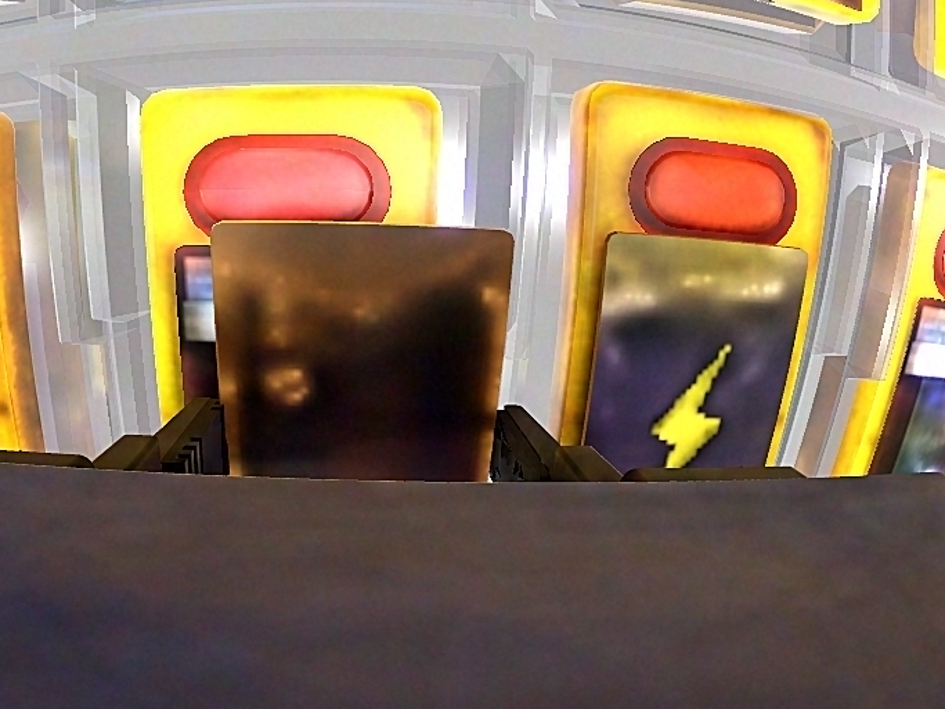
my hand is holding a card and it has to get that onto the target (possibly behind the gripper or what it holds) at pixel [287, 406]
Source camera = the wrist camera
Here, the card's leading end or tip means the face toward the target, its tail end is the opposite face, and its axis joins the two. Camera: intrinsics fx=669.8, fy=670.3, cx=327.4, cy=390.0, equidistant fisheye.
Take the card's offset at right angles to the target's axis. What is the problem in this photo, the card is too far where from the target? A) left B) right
B

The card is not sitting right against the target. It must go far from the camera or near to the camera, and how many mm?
Near to the camera, by 0.7 mm.
